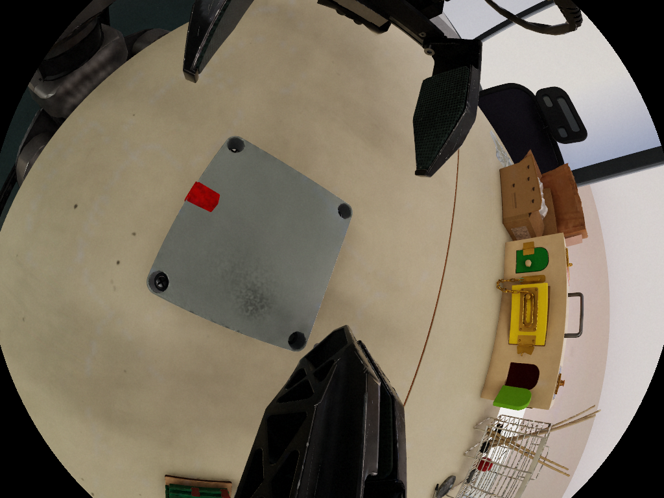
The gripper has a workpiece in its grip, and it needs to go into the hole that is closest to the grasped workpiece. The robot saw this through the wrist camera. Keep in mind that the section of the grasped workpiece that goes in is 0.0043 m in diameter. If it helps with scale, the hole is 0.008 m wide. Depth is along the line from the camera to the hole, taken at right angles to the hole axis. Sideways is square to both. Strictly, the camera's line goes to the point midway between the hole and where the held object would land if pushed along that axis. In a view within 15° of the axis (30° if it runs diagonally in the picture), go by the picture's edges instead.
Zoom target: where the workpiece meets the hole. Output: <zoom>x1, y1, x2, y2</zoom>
<zoom>250, 300, 350, 400</zoom>
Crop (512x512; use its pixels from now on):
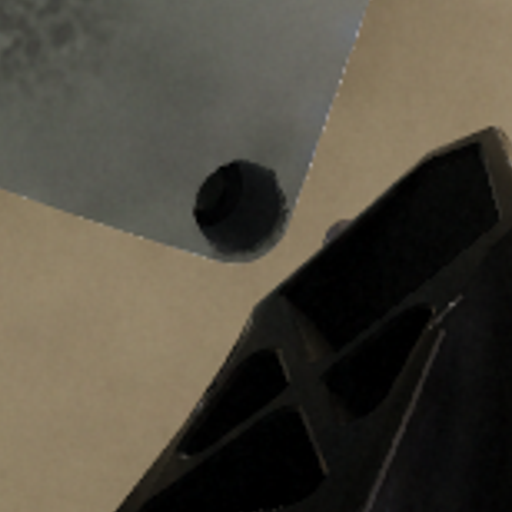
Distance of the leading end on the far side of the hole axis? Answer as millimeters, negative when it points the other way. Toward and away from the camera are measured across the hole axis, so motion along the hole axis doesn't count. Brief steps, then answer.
Leading end at (341, 241), hole at (240, 207)
Gap along the axis ≈ 9.2 mm
Pushed straight in, it lands at (293, 217)
Its miss has a component of 51.4 px to the far side
Scale that way ≈ 10.26 px/mm
Offset = 51.4 / 10.26 = 5.0 mm
Answer: 5.0
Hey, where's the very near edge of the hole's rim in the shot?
(202, 186)
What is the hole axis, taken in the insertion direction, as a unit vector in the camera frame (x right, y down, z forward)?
[-0.51, 0.13, 0.85]
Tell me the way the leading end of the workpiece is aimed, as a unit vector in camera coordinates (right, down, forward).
[-0.56, 0.18, 0.81]
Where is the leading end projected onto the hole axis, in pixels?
(284, 231)
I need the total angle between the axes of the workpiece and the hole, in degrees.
5 deg
